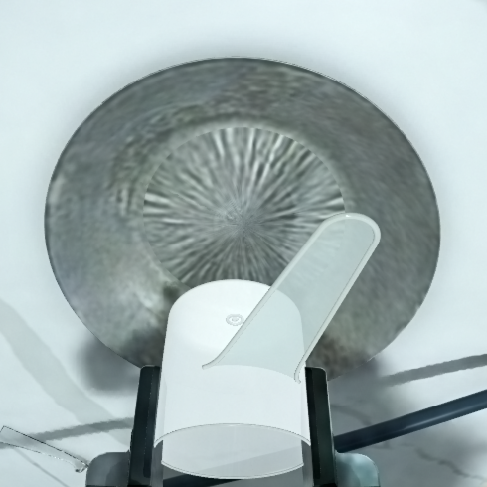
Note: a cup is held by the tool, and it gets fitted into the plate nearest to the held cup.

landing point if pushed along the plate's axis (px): (236, 305)
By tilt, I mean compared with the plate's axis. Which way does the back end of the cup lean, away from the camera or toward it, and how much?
Away from the camera, 13 degrees.
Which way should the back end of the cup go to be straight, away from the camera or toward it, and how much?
Toward the camera, 13 degrees.
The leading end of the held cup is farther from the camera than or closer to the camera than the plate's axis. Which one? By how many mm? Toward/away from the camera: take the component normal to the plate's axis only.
17.9 mm farther
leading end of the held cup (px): (234, 318)
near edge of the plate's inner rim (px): (267, 62)
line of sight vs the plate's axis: 35°
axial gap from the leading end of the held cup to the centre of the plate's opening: 6.8 mm
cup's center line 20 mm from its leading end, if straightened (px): (229, 361)
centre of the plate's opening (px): (237, 263)
